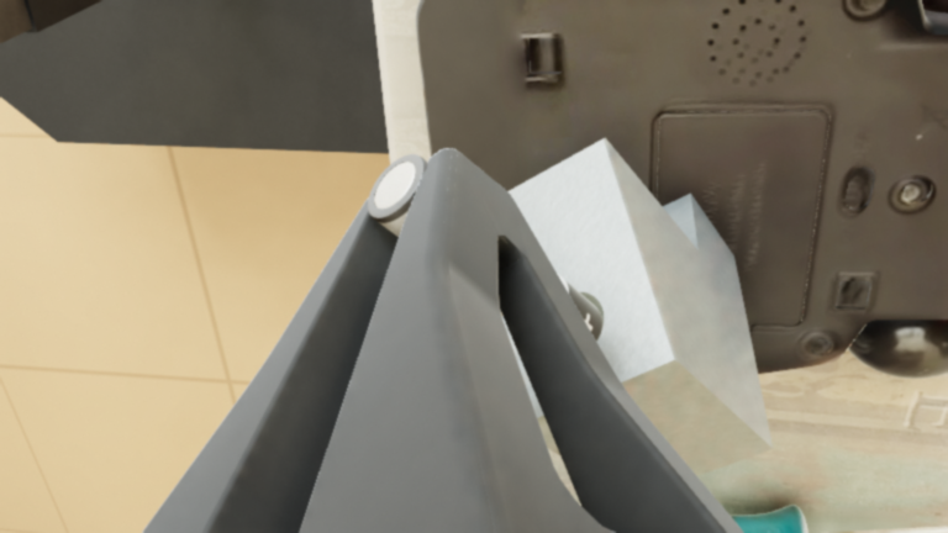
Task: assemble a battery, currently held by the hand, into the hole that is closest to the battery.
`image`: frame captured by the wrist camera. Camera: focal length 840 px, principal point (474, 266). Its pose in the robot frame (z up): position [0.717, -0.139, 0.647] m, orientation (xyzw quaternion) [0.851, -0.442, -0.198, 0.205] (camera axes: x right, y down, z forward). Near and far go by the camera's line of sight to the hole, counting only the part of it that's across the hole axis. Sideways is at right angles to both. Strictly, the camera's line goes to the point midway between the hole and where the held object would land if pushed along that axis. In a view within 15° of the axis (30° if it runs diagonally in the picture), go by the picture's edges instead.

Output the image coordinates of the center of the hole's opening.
(571, 324)

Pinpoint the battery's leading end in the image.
(581, 335)

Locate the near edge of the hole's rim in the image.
(594, 342)

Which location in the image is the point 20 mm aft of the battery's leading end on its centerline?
(506, 275)

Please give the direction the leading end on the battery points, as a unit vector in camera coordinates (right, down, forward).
[0.63, 0.50, 0.60]

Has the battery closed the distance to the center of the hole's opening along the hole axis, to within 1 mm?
no

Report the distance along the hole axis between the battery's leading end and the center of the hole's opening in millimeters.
8 mm

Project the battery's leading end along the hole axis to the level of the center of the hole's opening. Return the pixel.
(602, 352)

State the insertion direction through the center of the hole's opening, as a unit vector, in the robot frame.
[-0.36, -0.82, -0.45]

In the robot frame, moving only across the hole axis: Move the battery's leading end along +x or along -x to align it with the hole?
-x

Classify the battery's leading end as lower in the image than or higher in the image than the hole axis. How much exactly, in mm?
0 mm

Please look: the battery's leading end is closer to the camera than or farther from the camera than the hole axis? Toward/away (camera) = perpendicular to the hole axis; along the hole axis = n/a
closer

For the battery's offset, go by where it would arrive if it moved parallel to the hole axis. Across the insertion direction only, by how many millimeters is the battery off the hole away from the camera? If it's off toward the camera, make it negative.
-9 mm

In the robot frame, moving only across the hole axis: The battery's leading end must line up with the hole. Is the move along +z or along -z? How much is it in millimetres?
7 mm -z

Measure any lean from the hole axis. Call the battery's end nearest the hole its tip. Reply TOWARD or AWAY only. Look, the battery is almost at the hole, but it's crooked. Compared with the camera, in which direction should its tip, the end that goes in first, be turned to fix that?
AWAY

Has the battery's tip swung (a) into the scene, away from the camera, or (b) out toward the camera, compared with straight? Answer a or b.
b

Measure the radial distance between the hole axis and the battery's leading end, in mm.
9
